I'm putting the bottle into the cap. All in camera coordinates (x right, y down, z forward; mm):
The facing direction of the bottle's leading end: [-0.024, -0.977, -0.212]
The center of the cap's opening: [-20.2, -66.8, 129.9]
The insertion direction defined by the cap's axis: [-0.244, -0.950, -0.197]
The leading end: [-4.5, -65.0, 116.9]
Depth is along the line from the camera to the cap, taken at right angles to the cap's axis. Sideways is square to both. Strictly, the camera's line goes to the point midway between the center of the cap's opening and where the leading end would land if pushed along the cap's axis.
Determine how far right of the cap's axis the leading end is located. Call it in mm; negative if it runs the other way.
15.2
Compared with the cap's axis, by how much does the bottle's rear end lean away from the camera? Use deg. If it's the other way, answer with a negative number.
1
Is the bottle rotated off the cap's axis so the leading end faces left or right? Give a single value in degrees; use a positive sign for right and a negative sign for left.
13
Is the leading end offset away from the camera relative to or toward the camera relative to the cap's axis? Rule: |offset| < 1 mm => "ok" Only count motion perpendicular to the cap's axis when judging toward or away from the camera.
toward
